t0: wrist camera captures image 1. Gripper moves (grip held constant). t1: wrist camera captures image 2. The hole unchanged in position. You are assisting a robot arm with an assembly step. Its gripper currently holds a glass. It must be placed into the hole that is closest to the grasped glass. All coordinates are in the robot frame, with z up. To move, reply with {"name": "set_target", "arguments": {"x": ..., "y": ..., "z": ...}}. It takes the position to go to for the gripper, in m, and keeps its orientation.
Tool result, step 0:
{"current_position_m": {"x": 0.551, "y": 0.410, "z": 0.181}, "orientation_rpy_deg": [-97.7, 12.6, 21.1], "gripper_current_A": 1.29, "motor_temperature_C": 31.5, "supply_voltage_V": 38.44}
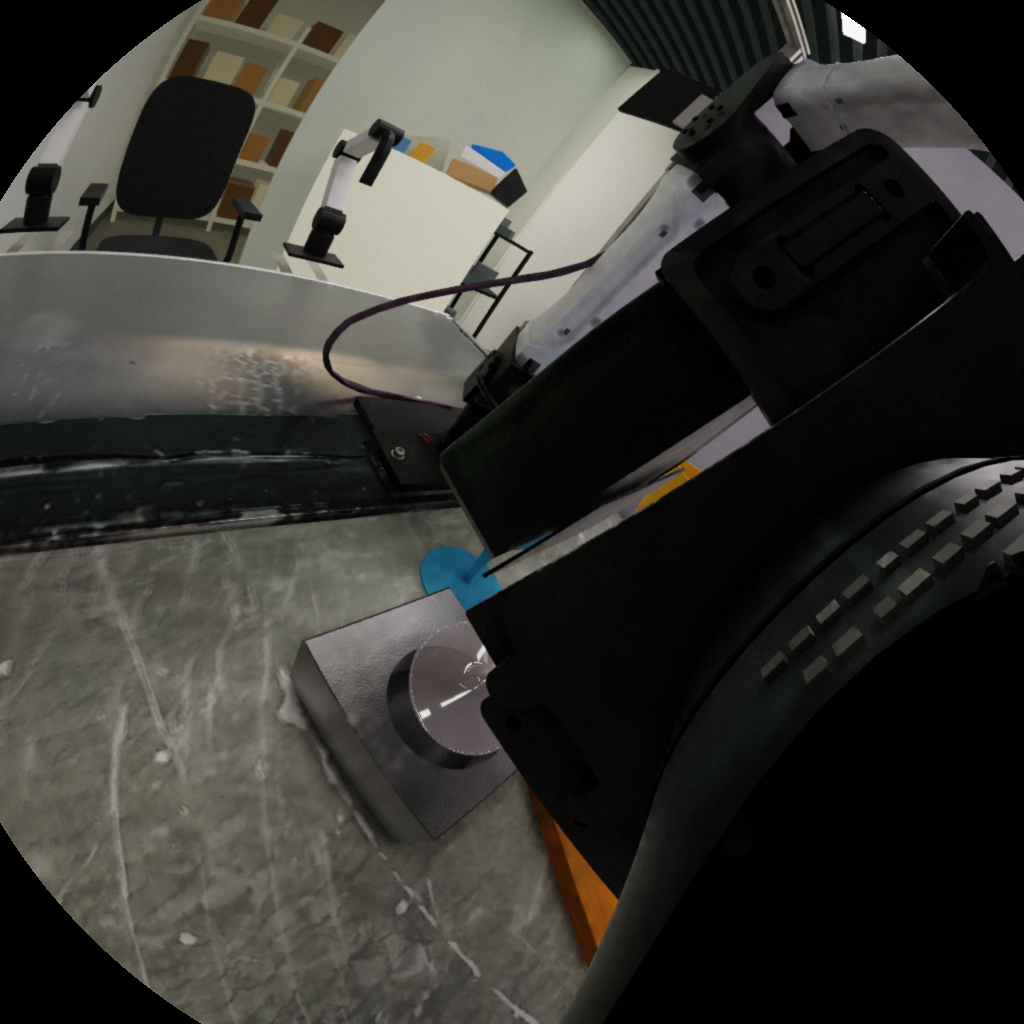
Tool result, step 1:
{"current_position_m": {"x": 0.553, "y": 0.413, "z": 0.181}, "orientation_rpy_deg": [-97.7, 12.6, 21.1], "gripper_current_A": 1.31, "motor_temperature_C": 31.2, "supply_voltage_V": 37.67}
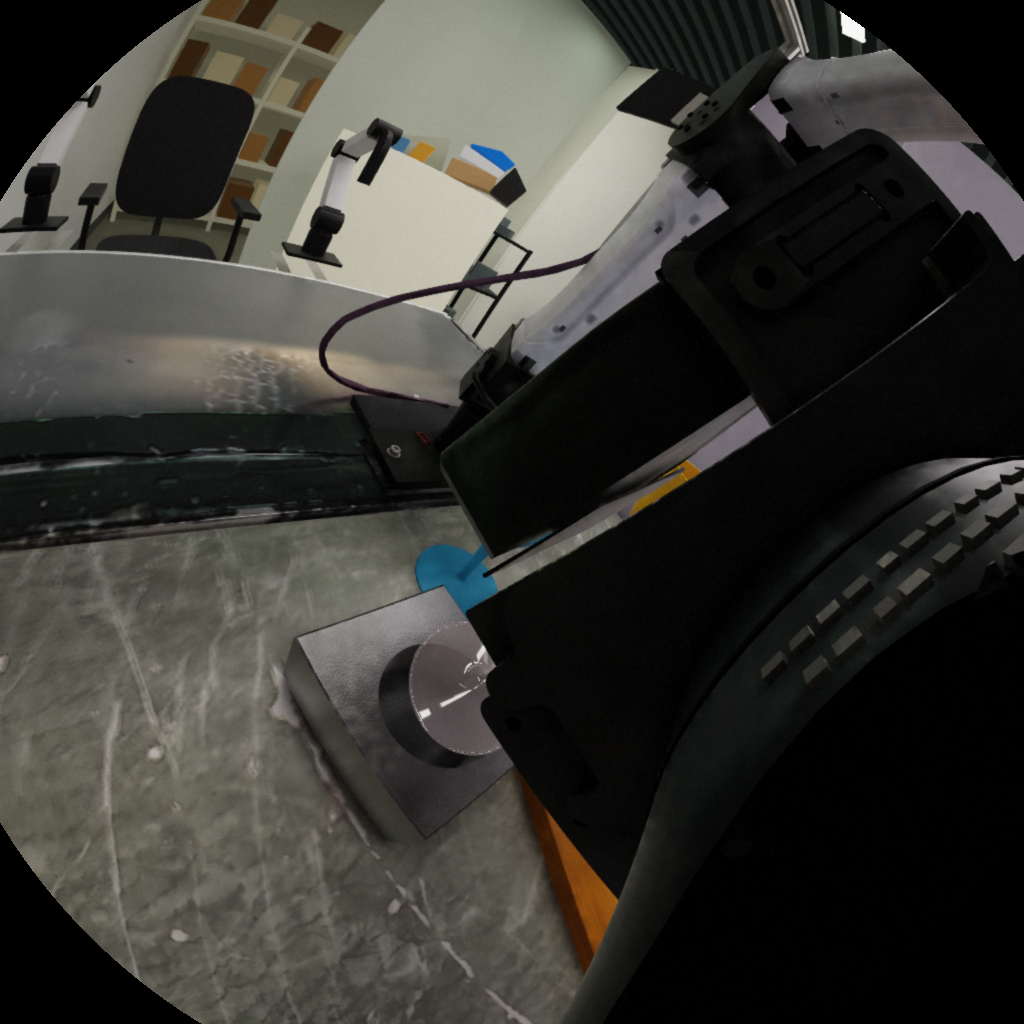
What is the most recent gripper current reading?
1.31 A

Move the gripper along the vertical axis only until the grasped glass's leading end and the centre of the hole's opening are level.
{"name": "set_target", "arguments": {"x": 0.553, "y": 0.413, "z": 0.164}}

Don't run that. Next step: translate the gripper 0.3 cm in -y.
{"name": "set_target", "arguments": {"x": 0.553, "y": 0.410, "z": 0.181}}
